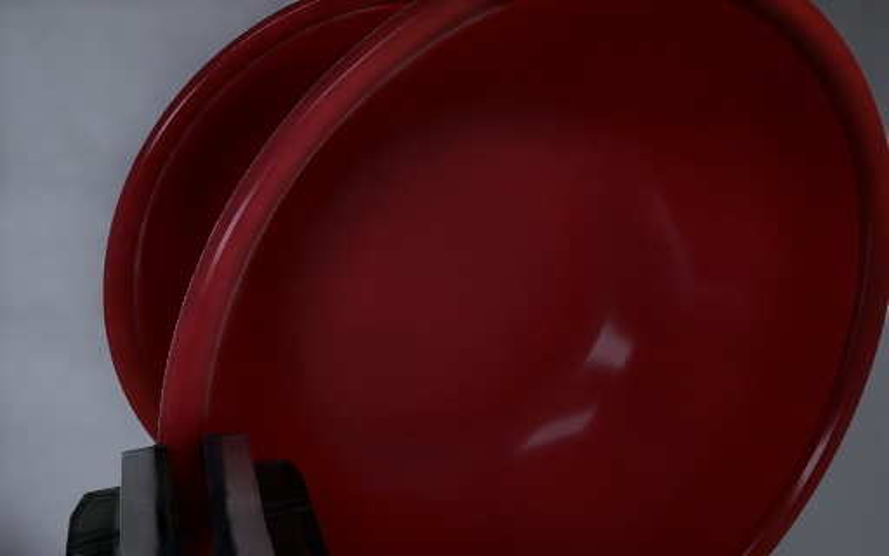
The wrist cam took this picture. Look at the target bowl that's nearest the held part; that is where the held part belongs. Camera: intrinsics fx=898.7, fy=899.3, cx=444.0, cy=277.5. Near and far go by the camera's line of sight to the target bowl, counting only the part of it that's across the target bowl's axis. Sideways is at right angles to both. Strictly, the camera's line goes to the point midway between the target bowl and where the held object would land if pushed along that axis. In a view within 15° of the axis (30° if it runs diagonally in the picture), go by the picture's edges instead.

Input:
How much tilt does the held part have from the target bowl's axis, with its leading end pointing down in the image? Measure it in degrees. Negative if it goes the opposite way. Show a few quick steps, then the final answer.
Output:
Leading end at (457, 288)
50 mm back along its center line: (577, 374)
If it were straight, that would be at (564, 392)
The difference has a component of 21.2 px up in the image
At about 5.04 px/mm, that's 21.2 / 5.04 = 4.2 mm
Its tail end leans asin(4.2 / 50) = 5° that way, so its leading end points down in the image
=> 5

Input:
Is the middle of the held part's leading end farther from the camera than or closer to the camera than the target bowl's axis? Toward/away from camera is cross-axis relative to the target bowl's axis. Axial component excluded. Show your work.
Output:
Leading end at (457, 288), target bowl at (417, 281)
Gap along the axis ≈ 30.2 mm
Pushed straight in, it lands at (409, 242)
Its miss has a component of 32.9 px closer to the camera
Scale that way ≈ 3.05 px/mm
Offset = 32.9 / 3.05 = 10.8 mm
=> closer
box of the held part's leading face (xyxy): [273, 98, 608, 457]
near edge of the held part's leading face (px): (333, 163)
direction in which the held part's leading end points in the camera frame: [-0.47, -0.33, 0.82]
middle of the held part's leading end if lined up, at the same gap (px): (464, 330)
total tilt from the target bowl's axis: 5 degrees
